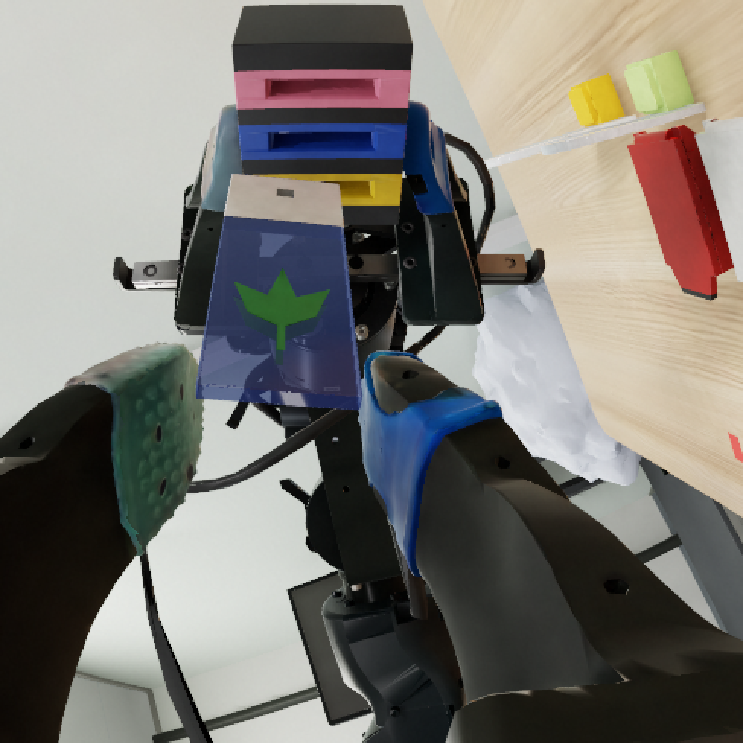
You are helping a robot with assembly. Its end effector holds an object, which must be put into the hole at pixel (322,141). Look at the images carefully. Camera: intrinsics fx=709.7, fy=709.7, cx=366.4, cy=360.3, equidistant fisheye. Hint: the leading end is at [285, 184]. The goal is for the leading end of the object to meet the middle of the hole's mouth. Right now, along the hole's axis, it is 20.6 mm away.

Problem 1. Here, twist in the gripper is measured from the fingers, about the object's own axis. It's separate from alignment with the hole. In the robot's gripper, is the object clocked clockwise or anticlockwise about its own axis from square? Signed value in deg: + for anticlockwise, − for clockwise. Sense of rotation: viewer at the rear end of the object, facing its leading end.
-8

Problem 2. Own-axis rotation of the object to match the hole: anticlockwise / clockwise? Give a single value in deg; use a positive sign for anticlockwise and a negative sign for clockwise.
8

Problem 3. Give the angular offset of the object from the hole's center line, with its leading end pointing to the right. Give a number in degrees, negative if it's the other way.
-1

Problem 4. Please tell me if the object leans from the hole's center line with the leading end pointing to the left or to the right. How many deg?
left, 1 deg

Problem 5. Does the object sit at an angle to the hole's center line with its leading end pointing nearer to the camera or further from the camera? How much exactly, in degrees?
further, 10 deg

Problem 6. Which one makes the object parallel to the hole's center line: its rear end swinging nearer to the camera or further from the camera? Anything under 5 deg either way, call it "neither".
further

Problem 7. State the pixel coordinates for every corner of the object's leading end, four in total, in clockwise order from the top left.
[232, 173], [339, 183], [337, 195], [231, 185]

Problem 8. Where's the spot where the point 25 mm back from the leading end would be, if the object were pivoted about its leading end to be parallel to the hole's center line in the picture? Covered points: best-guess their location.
[279, 251]

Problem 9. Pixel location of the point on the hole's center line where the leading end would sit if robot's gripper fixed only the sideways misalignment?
[322, 185]

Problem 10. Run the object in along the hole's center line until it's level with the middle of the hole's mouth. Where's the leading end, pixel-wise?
[288, 139]
